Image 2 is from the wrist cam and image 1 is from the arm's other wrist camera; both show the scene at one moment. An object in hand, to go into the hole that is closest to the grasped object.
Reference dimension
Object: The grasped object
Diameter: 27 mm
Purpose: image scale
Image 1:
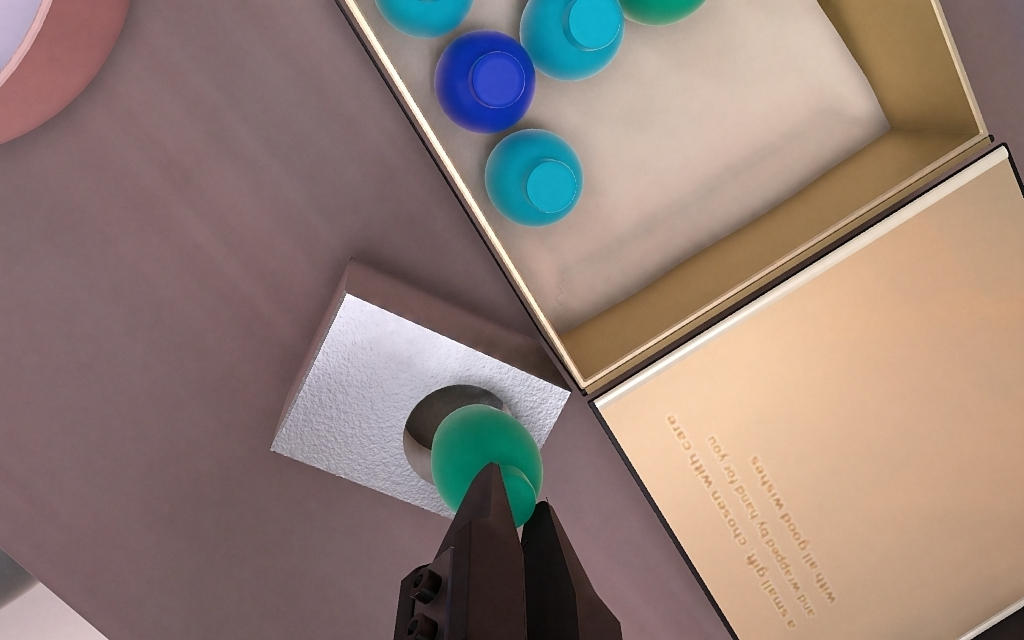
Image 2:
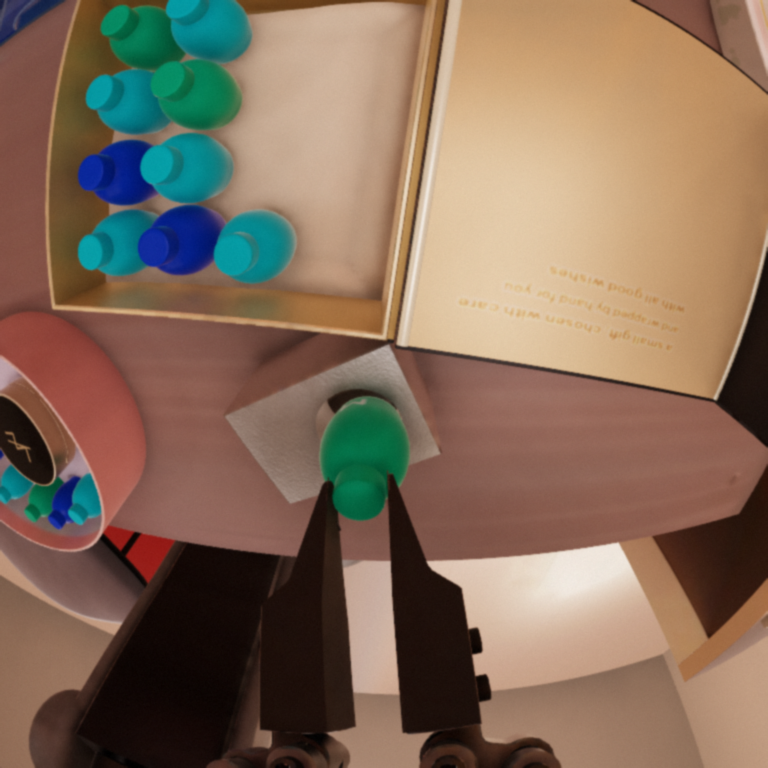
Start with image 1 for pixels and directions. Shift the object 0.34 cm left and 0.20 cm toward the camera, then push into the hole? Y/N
No. Swing the object's rear end 5° left and 3° away from the camera, pivoting on its leading end. Then make that move, and push it straight in.
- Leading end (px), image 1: (474, 444)
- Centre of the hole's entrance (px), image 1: (459, 438)
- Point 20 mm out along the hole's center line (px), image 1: (467, 469)
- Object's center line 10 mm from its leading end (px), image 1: (481, 457)
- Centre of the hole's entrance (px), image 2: (359, 427)
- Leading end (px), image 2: (368, 426)
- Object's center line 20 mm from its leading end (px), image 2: (364, 457)
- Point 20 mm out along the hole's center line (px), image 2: (355, 463)
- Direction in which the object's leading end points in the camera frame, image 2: [0.02, -0.35, 0.93]
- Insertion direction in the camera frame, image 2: [0.01, -0.45, 0.89]
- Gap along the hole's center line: 0.23 cm
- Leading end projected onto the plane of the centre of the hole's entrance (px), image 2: (368, 422)
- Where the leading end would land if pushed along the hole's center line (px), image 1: (473, 441)
